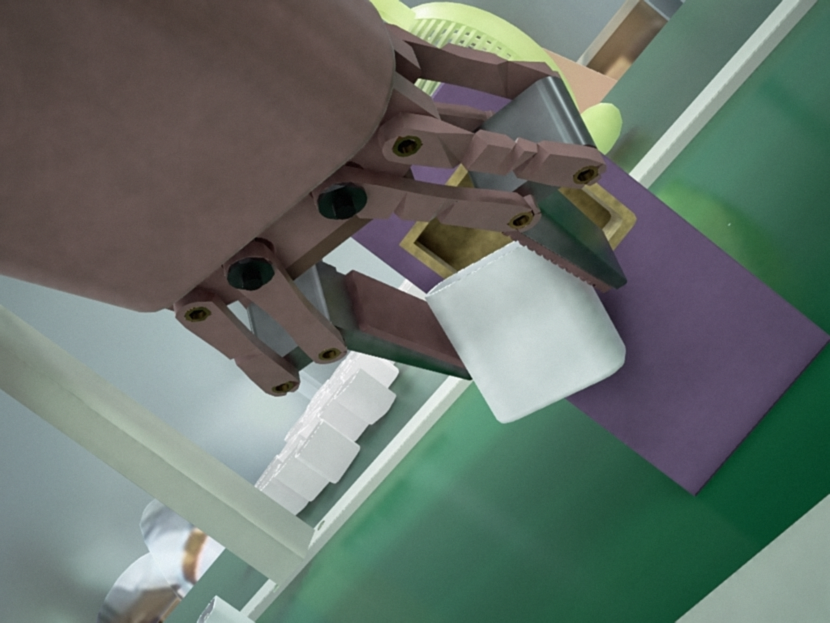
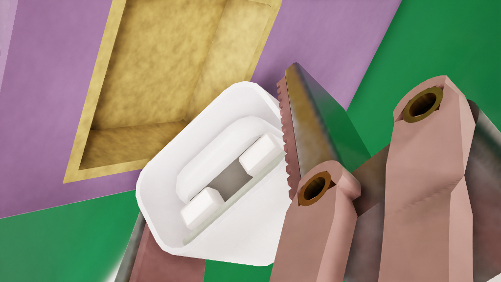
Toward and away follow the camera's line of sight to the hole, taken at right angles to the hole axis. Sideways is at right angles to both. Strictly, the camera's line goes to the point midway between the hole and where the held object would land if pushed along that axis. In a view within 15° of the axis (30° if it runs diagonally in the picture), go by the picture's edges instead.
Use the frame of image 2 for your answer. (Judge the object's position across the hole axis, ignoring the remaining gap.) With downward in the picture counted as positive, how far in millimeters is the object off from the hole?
+7.3 mm

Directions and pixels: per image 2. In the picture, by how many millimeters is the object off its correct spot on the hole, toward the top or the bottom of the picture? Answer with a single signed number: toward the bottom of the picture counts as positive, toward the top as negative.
+7.3 mm

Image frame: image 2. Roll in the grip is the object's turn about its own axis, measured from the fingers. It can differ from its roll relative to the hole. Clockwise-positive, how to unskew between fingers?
-6°

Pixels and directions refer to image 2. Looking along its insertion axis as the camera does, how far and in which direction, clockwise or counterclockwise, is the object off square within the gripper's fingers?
It's 6° clockwise off square in the fingers.

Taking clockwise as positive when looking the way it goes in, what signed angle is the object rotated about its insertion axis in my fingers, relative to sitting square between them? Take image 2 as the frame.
6°

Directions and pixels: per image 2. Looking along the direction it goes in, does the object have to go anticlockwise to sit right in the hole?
Yes

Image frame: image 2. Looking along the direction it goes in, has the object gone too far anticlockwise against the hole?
No

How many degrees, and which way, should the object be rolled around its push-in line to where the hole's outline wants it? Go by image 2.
22° counterclockwise.

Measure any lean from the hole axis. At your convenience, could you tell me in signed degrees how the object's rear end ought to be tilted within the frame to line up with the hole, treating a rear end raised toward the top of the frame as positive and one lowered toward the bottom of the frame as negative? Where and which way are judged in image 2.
+16°

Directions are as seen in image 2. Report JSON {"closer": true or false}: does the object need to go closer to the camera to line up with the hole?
{"closer": true}

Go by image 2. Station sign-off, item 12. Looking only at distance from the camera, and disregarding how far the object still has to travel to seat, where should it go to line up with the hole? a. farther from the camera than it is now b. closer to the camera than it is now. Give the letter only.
b

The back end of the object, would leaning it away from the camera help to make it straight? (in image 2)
Yes

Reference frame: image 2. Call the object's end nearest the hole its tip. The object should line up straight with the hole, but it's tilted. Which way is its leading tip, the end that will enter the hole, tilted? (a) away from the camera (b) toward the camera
a

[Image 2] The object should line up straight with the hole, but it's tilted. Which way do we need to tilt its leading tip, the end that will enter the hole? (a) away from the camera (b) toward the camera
b
